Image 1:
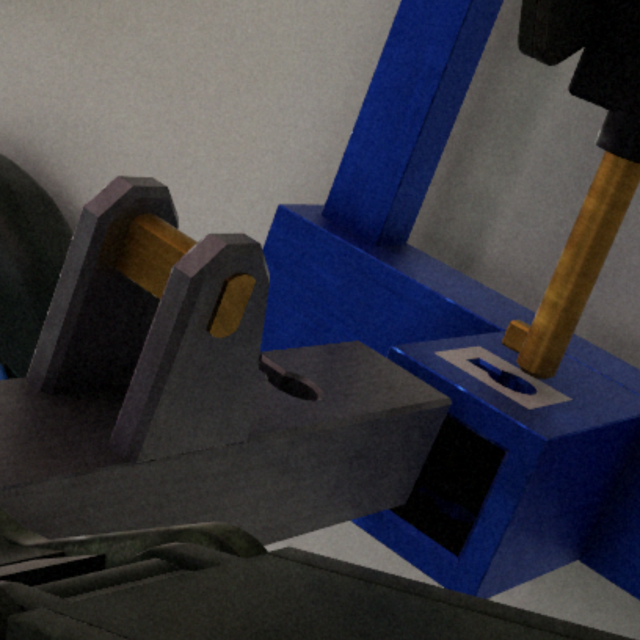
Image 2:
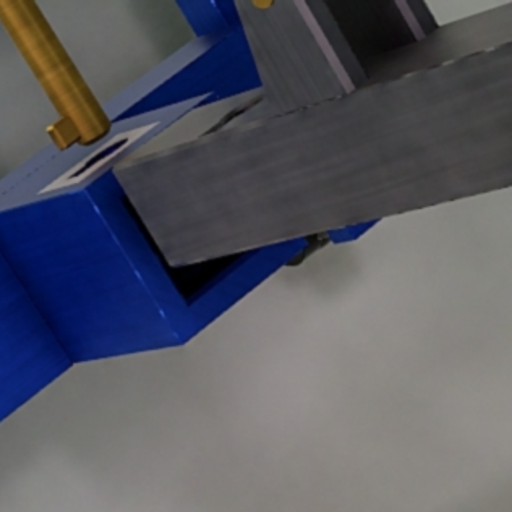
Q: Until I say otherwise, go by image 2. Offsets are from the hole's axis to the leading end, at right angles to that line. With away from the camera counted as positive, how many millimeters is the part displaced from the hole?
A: -8.5 mm
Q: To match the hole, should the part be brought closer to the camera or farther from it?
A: Farther
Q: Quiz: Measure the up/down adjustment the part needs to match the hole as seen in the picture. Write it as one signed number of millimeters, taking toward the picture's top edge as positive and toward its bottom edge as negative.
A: -5.4 mm
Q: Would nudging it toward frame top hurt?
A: Yes
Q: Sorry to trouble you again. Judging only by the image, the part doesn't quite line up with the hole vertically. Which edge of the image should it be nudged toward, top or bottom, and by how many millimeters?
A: Bottom, 5.4 mm
